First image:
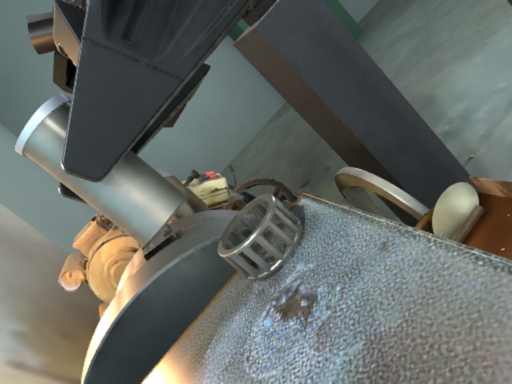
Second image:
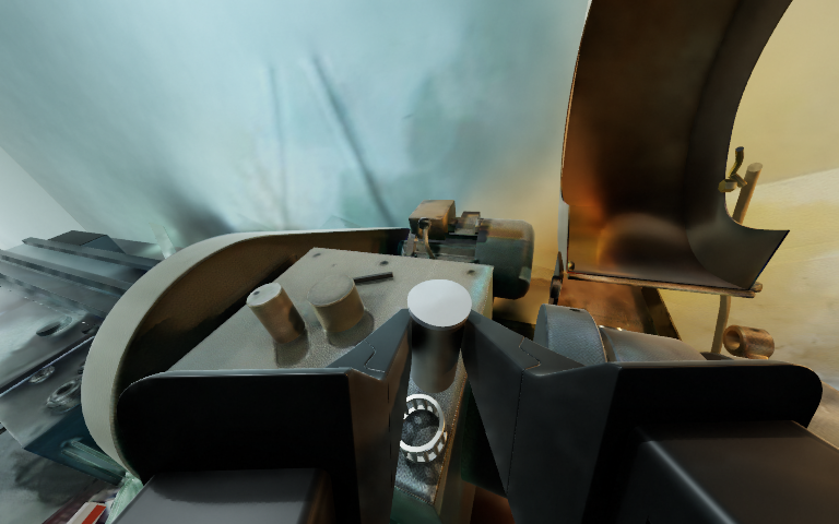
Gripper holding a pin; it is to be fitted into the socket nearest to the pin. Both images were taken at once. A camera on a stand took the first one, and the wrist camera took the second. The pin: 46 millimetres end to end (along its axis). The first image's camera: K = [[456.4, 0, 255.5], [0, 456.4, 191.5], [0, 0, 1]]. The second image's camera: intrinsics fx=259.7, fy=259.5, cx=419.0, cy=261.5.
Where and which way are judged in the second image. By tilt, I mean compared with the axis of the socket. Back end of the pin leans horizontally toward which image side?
Right

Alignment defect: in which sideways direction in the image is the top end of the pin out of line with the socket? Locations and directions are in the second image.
Right

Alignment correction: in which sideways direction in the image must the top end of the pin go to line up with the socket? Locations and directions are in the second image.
Left

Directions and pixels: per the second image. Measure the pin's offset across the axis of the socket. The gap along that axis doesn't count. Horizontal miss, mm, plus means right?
12.6 mm

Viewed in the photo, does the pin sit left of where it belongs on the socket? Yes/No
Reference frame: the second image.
No

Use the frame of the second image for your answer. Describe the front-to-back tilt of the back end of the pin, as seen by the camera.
Leaning toward the camera

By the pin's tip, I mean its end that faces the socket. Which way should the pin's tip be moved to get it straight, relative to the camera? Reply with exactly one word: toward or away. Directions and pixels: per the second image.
toward

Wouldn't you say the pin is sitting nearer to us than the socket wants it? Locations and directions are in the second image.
No

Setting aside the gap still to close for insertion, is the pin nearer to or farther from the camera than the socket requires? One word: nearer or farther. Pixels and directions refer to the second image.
farther

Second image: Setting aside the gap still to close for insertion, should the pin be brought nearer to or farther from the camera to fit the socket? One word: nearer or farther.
nearer
